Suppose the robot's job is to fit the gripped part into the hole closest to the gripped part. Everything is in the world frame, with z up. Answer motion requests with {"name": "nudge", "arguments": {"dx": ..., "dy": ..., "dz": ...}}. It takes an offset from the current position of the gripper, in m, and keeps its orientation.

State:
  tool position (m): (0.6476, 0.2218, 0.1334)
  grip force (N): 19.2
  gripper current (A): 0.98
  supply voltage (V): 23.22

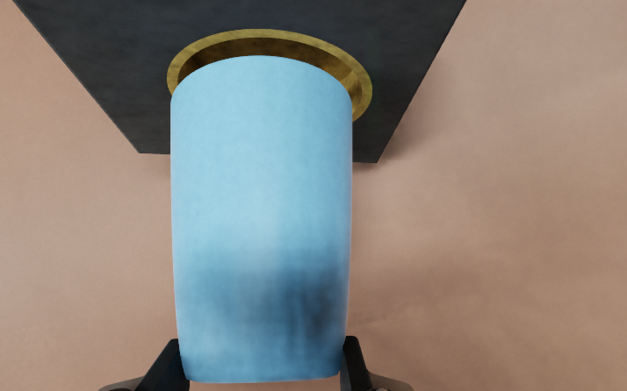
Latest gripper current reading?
0.98 A
